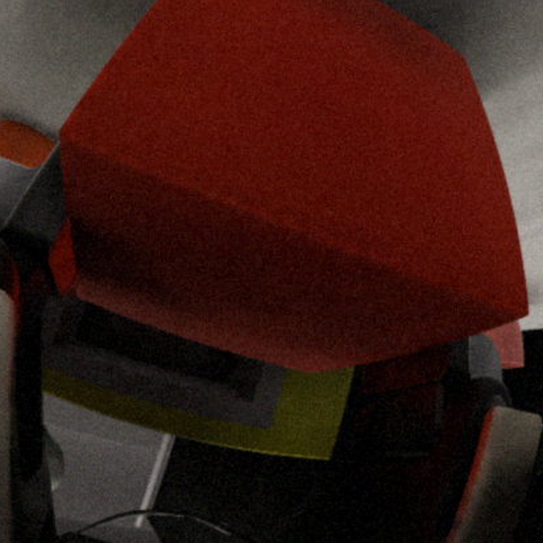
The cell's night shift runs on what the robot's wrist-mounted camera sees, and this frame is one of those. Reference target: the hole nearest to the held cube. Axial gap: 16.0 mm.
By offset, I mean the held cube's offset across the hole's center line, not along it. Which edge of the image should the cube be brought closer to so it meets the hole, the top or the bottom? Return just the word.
bottom
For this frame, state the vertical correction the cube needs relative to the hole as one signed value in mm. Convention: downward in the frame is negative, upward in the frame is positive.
-9.5 mm
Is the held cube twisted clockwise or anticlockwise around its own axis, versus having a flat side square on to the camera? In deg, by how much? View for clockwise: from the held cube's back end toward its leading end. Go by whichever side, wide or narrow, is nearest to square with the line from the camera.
anticlockwise, 22 deg
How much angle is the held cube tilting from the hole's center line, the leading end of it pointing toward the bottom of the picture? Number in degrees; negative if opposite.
10
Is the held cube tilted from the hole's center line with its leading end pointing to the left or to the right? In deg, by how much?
left, 7 deg
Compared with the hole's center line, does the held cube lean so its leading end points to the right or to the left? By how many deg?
left, 7 deg
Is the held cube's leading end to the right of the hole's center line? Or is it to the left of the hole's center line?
right
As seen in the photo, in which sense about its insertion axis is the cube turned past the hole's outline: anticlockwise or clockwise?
clockwise
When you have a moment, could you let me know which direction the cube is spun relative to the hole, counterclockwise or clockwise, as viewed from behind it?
Clockwise
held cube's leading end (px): (230, 234)
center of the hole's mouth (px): (182, 281)
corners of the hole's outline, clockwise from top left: (120, 161), (297, 219), (252, 402), (52, 343)
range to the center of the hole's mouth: 10.2 cm
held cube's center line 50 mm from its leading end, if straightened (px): (321, 134)
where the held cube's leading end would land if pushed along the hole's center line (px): (217, 248)
